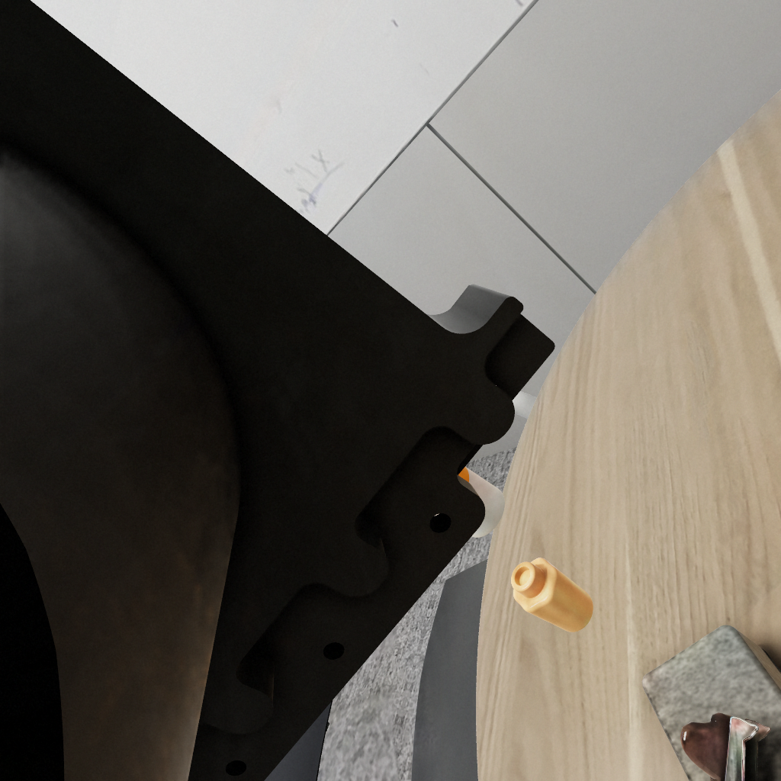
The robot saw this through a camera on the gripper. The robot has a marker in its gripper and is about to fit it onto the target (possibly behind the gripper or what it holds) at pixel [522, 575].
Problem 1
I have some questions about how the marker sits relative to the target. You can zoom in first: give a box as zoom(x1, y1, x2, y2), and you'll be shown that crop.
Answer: zoom(460, 470, 630, 640)
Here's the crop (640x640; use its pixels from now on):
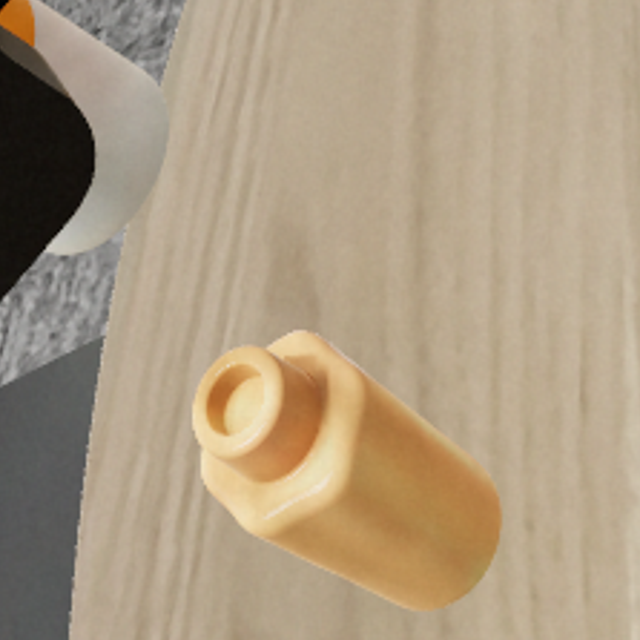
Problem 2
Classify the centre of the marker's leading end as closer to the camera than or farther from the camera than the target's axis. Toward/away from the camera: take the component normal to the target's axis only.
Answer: Closer
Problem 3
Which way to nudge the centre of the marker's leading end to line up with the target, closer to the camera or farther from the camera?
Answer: Farther
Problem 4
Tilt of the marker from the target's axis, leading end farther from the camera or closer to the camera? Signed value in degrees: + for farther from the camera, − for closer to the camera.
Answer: 3
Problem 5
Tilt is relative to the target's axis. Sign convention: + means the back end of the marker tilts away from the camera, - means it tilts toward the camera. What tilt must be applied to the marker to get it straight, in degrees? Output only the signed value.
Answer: +3
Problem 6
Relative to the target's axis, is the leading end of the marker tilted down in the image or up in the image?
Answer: Up
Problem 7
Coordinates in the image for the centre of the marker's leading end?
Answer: [92, 159]
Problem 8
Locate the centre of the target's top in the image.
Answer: [234, 398]
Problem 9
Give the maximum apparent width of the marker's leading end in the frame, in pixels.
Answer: 205 px
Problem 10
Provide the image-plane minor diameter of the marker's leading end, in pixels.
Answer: 132 px
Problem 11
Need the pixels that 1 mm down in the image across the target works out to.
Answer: 10.9
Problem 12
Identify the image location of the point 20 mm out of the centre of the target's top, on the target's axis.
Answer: [83, 299]
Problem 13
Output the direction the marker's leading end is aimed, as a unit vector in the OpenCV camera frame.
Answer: [0.75, 0.52, 0.40]
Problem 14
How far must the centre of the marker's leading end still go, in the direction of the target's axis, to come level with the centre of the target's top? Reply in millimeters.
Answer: 29.9 mm
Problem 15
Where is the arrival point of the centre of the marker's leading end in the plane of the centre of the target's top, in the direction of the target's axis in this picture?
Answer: [320, 317]
